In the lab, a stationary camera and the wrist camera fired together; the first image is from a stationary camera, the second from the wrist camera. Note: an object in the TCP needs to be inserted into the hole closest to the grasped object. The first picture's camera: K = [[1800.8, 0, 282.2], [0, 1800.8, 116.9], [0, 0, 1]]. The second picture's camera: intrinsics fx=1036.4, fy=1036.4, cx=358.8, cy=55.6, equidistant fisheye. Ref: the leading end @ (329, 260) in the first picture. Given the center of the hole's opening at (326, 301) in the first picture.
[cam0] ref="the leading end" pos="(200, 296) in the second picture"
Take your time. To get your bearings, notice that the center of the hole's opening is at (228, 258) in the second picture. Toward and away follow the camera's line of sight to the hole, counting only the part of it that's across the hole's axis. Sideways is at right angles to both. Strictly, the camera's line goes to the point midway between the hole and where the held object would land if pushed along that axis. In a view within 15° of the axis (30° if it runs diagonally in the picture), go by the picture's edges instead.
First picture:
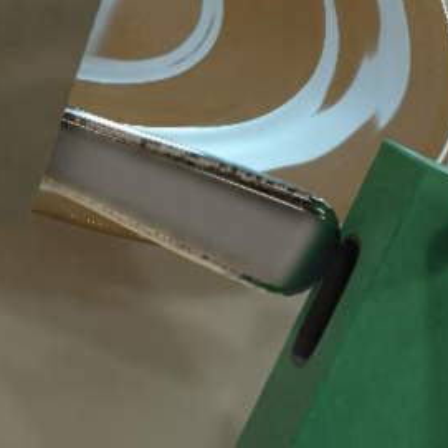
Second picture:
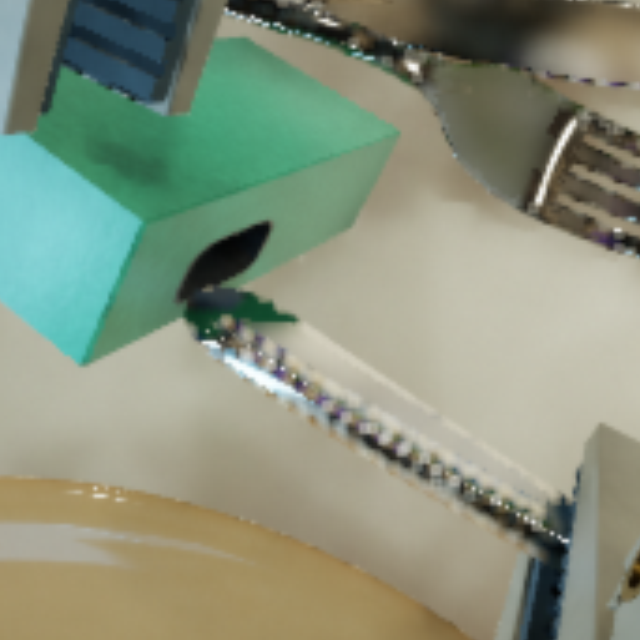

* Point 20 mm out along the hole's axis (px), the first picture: (224, 258)
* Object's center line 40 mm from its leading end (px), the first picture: (122, 173)
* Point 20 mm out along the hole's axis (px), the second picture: (347, 339)
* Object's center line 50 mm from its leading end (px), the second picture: (519, 507)
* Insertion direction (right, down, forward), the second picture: [-0.82, -0.48, 0.30]
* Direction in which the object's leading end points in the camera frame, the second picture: [-0.82, -0.49, 0.29]
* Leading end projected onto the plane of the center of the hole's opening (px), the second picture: (194, 292)
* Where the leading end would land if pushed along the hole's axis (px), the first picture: (334, 262)
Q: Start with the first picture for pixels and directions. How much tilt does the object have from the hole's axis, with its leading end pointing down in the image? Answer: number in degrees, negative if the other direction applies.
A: 0
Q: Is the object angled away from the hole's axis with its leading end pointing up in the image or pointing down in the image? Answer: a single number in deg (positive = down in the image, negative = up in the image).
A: 0
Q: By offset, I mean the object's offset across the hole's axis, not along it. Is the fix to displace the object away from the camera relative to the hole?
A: No
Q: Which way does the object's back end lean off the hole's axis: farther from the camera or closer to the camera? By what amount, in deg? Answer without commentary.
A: 0°
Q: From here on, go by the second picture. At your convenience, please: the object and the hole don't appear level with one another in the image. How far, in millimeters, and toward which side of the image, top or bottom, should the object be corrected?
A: Toward the top, 6.4 mm
